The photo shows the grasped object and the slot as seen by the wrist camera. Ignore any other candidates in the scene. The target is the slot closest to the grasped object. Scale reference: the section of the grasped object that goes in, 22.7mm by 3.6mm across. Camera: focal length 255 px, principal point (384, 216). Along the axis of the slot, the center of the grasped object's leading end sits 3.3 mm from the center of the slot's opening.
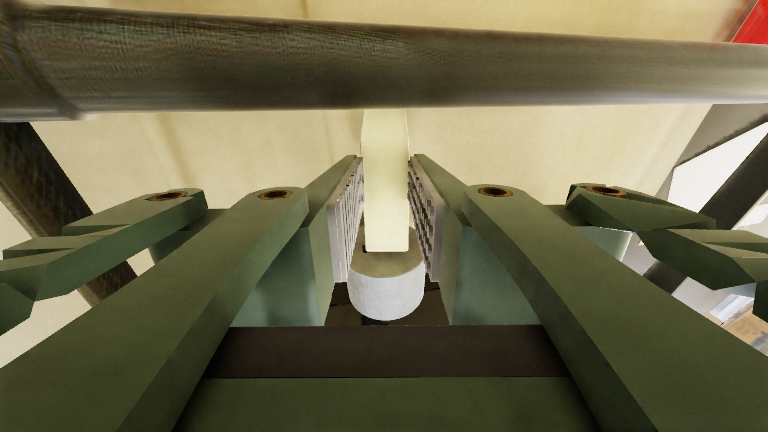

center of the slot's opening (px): (384, 245)
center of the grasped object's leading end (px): (386, 250)
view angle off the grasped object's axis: 63°
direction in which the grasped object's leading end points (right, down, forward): [0.02, 0.95, 0.32]
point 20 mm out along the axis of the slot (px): (382, 216)
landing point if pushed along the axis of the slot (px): (387, 255)
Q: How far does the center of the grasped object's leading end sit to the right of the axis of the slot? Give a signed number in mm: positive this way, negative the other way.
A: 1
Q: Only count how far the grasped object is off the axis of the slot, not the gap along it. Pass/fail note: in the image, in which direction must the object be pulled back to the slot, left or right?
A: Left
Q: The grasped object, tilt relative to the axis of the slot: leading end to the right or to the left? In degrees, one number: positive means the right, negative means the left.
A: -1
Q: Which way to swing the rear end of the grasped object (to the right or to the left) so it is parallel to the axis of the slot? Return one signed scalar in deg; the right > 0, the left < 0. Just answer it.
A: -1
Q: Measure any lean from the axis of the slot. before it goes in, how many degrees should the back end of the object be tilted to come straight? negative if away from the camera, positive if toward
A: +15°
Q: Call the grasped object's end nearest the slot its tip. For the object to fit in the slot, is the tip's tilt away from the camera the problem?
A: No
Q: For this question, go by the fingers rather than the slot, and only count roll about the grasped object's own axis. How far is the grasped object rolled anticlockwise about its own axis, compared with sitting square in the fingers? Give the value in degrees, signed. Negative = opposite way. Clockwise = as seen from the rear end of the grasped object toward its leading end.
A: -1
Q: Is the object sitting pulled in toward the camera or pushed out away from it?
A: Pulled in toward the camera, 8 mm.
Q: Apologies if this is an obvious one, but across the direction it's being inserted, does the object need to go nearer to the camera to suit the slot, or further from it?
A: further
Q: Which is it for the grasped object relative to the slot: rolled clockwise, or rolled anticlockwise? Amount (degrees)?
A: clockwise, 14°
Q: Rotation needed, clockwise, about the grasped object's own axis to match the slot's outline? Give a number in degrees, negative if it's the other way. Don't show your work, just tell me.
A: -14
